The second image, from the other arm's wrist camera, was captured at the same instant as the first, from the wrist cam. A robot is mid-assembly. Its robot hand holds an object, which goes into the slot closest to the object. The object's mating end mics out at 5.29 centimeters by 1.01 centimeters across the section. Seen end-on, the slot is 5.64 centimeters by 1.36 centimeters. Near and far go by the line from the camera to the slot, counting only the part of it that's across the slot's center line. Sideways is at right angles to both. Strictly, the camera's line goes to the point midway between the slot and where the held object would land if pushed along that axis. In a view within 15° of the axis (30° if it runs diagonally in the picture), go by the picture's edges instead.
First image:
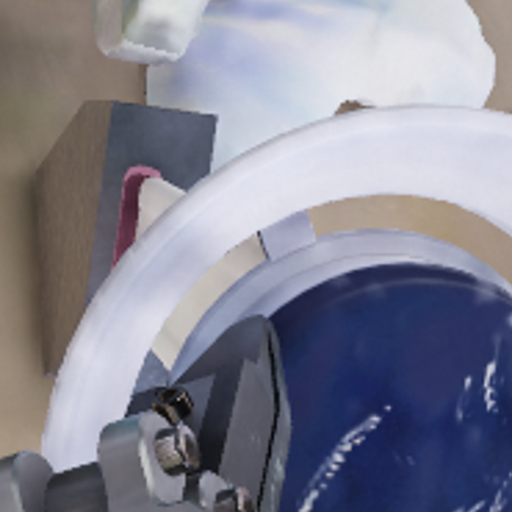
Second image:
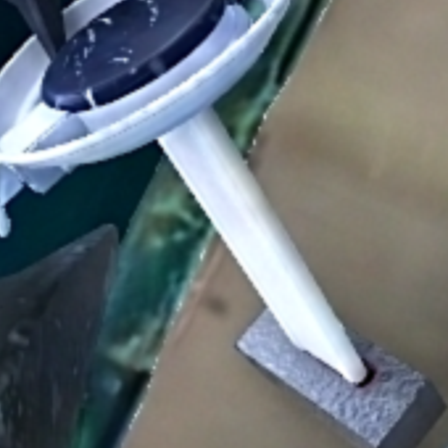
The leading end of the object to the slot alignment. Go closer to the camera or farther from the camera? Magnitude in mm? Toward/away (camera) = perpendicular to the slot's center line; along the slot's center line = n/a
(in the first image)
2.3 mm closer

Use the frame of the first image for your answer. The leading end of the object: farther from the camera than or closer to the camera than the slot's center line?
farther

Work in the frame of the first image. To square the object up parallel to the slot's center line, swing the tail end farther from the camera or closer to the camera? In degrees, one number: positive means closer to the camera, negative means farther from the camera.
-5

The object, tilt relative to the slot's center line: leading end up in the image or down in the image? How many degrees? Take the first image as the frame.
6° up

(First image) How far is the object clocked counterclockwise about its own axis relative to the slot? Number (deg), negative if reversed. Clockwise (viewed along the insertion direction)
0

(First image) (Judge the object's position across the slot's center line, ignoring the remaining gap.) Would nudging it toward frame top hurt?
Yes

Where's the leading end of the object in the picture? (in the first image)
(144, 248)

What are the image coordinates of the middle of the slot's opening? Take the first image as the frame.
(133, 248)

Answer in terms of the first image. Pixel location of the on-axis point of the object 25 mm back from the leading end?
(161, 262)

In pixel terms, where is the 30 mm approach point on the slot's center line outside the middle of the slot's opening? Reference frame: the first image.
(162, 261)

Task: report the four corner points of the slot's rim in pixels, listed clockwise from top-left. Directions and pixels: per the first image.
(126, 171), (161, 175), (140, 324), (106, 321)

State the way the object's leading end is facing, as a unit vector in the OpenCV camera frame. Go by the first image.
[-0.14, -0.18, 0.97]

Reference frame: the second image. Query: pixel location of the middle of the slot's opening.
(333, 354)

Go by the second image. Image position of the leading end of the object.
(328, 356)

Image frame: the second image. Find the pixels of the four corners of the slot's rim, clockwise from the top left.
(305, 321), (380, 369), (363, 390), (288, 340)

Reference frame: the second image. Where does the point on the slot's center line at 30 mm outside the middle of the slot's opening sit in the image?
(310, 325)

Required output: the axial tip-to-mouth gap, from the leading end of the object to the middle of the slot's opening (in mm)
3.4

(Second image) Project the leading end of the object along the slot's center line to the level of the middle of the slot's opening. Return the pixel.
(331, 359)

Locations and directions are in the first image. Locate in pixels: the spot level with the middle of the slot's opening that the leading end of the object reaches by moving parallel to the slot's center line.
(141, 246)
